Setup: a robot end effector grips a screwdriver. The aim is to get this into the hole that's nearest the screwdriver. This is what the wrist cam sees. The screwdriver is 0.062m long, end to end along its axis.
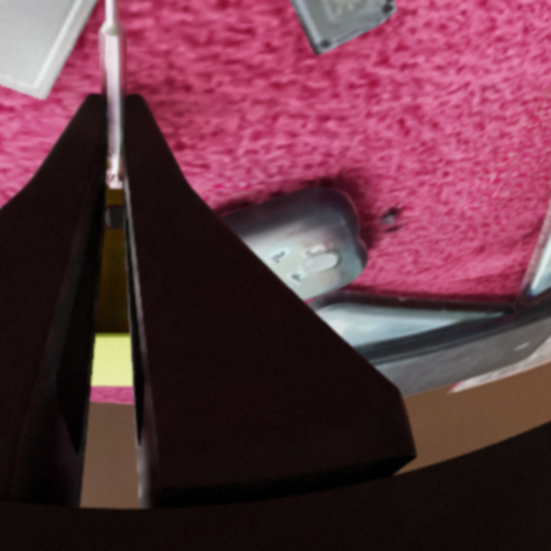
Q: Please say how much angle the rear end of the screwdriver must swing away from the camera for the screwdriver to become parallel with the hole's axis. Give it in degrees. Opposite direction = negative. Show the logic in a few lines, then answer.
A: Leading end at (116, 182)
30 mm back along its center line: (113, 73)
If it were straight, that would be at (112, 73)
The difference has a component of 0.7 px closer to the camera
At about 3.72 px/mm, that's 0.7 / 3.72 = 0.2 mm
Its rear end leans asin(0.2 / 30) = 0° that way
Answer: 0
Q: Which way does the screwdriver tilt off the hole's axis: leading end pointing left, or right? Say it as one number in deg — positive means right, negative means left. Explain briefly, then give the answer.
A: Leading end at (116, 182)
30 mm back along its center line: (113, 73)
If it were straight, that would be at (112, 73)
The difference has a component of 0.6 px right
At about 5.86 px/mm, that's 0.6 / 5.86 = 0.1 mm
Its rear end leans asin(0.1 / 30) = 0° that way
Answer: 0
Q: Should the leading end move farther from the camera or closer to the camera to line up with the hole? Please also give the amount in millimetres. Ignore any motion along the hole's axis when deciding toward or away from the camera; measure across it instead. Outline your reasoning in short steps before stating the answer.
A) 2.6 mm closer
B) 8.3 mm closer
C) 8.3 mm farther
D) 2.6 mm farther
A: Leading end at (116, 182), hole at (116, 216)
Gap along the axis ≈ 8.6 mm
Pushed straight in, it lands at (117, 207)
Its miss has a component of 9.4 px farther from the camera
Scale that way ≈ 3.66 px/mm
Offset = 9.4 / 3.66 = 2.6 mm
Answer: A
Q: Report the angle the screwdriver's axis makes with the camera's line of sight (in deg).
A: 39 degrees
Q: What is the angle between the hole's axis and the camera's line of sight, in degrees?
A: 36 degrees
